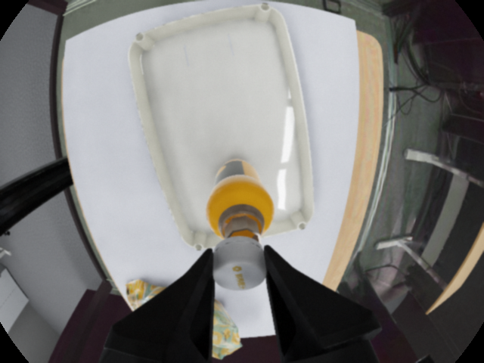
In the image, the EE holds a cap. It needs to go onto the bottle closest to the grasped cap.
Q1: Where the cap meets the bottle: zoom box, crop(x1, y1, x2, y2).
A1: crop(190, 200, 290, 300)
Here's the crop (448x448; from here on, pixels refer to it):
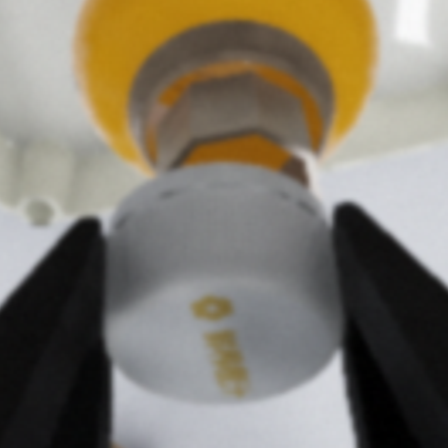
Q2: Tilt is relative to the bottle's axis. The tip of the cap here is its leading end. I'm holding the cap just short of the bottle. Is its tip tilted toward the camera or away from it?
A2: Toward the camera.
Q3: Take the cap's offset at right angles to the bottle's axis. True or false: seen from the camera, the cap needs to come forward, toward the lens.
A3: False
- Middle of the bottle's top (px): [240, 194]
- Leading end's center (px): [218, 239]
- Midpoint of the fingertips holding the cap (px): [219, 246]
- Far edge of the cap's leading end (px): [225, 304]
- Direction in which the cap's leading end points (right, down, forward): [-0.05, -0.46, 0.88]
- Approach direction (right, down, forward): [-0.06, -0.35, 0.94]
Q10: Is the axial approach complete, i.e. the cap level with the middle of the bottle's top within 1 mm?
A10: No
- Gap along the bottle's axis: 12 mm
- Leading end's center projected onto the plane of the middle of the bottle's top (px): [215, 187]
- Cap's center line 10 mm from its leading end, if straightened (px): [222, 289]
